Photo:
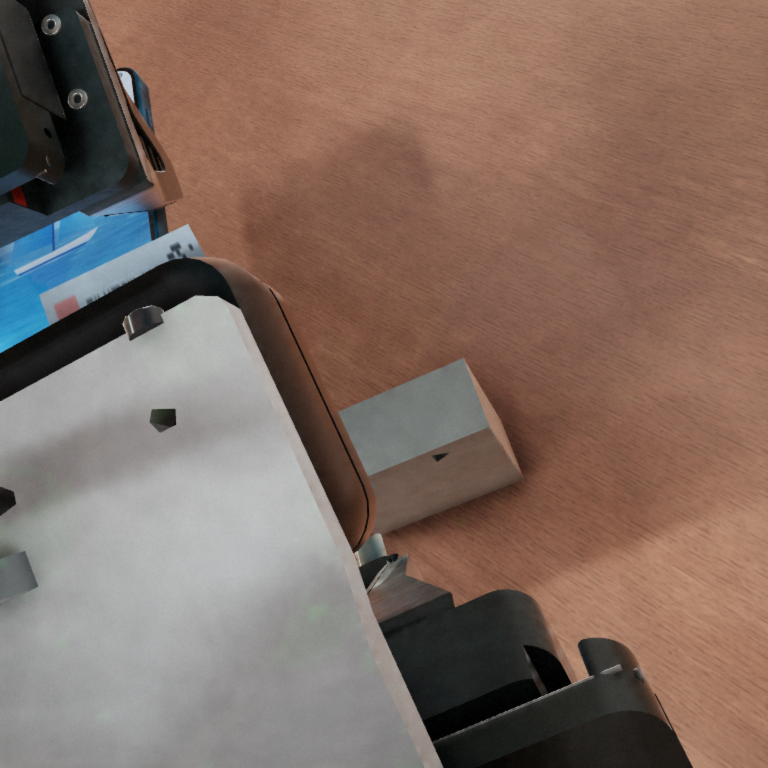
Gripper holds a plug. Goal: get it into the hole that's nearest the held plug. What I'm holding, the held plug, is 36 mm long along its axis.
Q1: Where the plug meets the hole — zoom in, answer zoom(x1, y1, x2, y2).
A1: zoom(280, 430, 450, 600)
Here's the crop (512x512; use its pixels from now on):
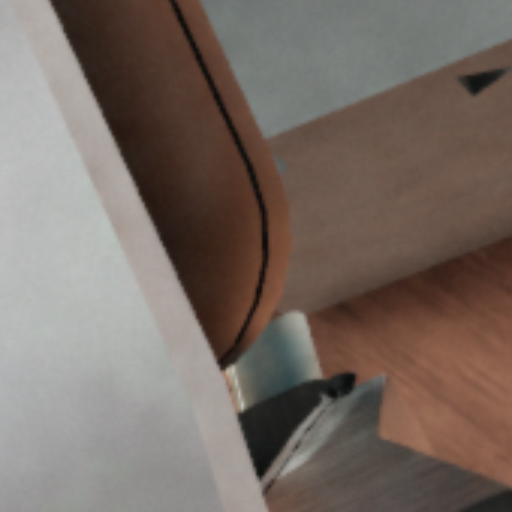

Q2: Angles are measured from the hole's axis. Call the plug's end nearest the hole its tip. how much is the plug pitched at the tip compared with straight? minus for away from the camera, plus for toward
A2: -13°

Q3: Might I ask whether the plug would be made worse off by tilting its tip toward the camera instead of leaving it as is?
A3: No

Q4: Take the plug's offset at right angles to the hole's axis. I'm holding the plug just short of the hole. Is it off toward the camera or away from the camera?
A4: It's off toward the camera.

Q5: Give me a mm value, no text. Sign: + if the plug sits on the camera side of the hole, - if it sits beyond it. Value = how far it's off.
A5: 2.3

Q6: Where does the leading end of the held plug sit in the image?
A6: [262, 331]

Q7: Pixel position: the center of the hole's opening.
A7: [225, 183]

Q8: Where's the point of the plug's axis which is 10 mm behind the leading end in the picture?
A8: [289, 428]

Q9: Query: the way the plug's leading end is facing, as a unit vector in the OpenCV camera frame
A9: [-0.25, -0.72, 0.65]

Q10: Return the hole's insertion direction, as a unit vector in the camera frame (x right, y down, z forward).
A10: [-0.27, -0.84, 0.47]

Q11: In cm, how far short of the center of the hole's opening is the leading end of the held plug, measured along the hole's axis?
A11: 1.54 cm

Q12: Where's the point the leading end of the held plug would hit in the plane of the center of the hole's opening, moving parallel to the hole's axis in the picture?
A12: [220, 176]
